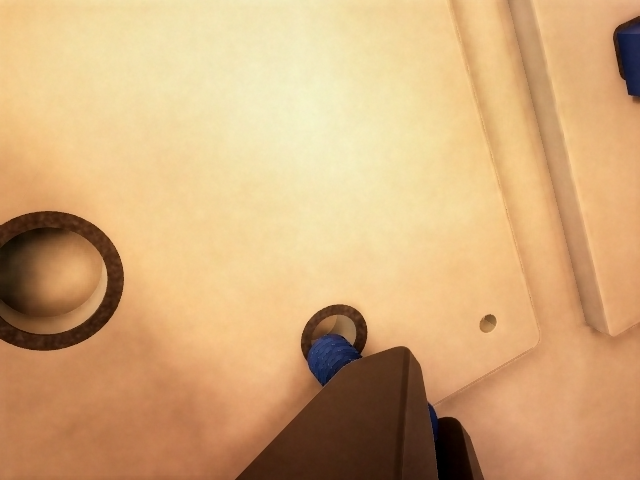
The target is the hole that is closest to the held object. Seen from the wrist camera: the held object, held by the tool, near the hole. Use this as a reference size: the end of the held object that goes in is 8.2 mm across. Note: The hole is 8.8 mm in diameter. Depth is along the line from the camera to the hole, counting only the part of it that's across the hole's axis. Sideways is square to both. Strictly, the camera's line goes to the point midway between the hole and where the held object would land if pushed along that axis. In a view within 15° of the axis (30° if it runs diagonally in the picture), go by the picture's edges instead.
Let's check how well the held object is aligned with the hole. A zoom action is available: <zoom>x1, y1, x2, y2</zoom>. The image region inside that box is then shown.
<zoom>270, 300, 390, 420</zoom>
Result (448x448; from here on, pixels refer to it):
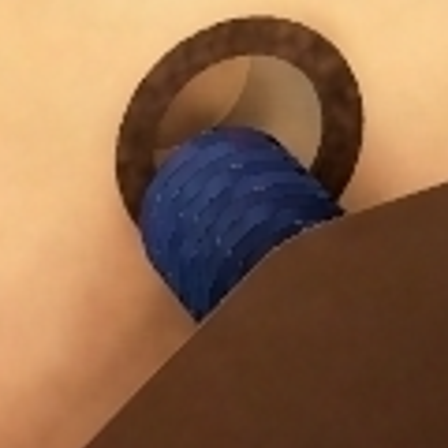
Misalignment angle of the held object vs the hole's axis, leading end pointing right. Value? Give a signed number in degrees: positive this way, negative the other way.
1
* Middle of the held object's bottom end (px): [218, 204]
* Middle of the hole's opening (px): [241, 142]
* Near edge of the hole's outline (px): [186, 83]
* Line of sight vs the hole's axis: 32 deg
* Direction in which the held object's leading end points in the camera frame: [-0.35, -0.29, 0.89]
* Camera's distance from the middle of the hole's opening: 13.6 cm
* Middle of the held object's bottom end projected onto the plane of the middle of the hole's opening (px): [200, 185]
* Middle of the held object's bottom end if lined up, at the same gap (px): [260, 161]
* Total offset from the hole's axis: 2.8 mm
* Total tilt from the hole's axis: 2 deg
